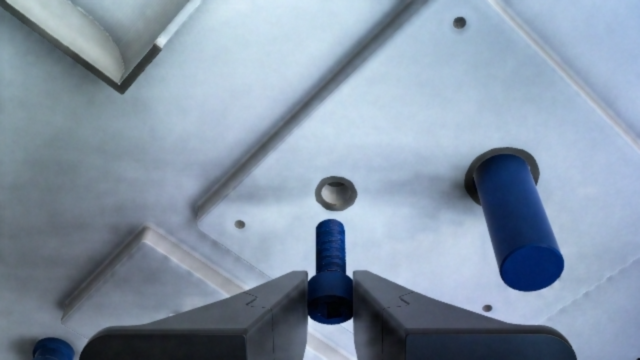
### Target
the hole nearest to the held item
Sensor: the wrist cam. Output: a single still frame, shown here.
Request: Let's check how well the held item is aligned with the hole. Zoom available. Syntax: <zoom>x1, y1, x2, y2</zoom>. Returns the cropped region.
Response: <zoom>260, 130, 450, 320</zoom>
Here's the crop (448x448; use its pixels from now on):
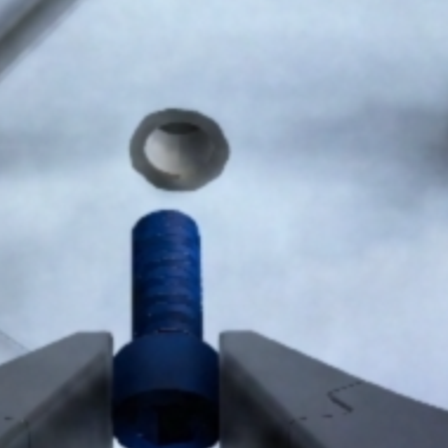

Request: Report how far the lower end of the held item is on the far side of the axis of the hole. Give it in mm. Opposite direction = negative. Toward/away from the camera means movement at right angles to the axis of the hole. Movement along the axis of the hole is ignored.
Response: 0.4

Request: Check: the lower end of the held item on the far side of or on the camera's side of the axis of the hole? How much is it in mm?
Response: far side, 0.4 mm

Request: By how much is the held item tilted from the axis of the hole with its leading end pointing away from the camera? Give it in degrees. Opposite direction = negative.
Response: -9

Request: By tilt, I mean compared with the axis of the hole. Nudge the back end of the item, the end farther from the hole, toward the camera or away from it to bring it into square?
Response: Toward the camera
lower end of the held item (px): x=165, y=233
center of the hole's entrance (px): x=179, y=150
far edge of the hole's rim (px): x=179, y=178
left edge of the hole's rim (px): x=144, y=150
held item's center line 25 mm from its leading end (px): x=166, y=400
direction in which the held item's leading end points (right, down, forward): [0.01, -0.68, 0.73]
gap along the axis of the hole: 16.6 mm
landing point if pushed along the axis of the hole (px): x=166, y=153
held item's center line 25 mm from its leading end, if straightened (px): x=165, y=375
